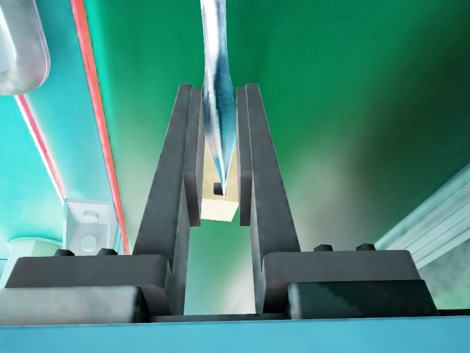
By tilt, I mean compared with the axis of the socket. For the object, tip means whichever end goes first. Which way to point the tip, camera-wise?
Toward the camera.
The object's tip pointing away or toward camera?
away
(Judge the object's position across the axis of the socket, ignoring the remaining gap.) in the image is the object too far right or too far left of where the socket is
too far right
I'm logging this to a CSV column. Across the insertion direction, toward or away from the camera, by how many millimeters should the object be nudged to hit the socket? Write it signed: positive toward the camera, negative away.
-7.7
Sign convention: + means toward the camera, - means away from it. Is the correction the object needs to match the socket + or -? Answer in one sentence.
The correction is -.
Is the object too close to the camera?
Yes.
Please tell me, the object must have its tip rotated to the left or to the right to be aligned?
To the left.
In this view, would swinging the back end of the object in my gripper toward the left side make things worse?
Yes
